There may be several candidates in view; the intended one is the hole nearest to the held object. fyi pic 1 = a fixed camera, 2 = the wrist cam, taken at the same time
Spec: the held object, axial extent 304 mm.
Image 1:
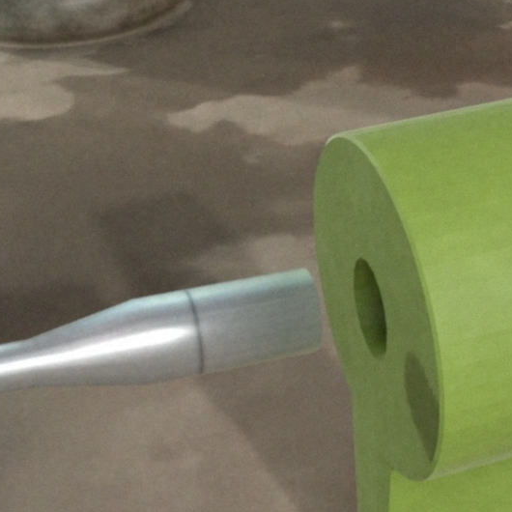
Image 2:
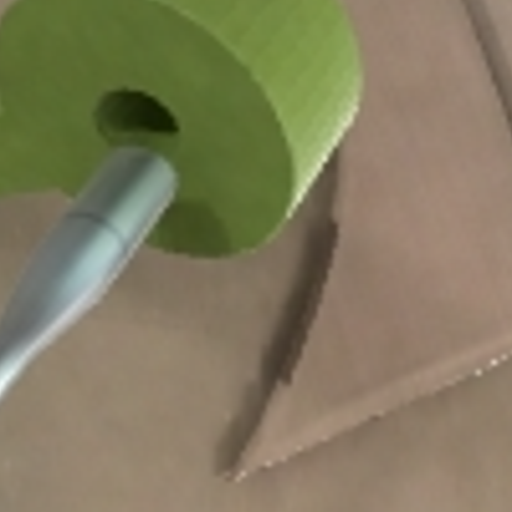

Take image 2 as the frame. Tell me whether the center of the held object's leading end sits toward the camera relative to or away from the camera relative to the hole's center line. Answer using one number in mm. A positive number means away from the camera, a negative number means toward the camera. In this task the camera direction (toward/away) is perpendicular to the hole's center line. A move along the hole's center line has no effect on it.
-3.9
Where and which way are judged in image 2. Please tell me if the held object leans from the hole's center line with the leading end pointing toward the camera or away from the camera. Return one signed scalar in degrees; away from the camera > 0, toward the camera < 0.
1.0
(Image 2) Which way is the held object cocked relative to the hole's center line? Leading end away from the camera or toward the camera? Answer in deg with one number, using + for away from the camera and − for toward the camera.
1.0
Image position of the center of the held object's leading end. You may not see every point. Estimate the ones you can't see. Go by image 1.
x=311, y=309
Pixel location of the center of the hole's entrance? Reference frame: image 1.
x=369, y=309
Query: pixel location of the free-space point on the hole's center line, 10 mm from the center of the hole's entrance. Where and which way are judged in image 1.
x=317, y=321
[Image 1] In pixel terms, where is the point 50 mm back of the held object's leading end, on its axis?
x=20, y=372
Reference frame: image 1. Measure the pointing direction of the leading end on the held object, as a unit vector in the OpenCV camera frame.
[0.95, -0.21, 0.24]
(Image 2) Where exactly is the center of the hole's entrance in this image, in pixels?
x=136, y=127
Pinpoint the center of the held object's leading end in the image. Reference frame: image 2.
x=141, y=175
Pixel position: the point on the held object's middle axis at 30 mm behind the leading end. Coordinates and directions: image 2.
x=60, y=278
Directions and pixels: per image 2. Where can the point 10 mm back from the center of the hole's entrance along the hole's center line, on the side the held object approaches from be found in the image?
x=112, y=156
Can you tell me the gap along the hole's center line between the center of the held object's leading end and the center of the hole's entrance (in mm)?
12.2 mm
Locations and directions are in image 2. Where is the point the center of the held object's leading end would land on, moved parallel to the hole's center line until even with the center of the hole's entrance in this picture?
x=171, y=137
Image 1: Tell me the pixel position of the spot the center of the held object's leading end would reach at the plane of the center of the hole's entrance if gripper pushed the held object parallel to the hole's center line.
x=377, y=293
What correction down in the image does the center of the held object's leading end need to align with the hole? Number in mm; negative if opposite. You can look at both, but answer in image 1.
2.4
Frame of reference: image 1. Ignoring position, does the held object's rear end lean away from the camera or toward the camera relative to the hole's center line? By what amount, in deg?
toward, 0.5°
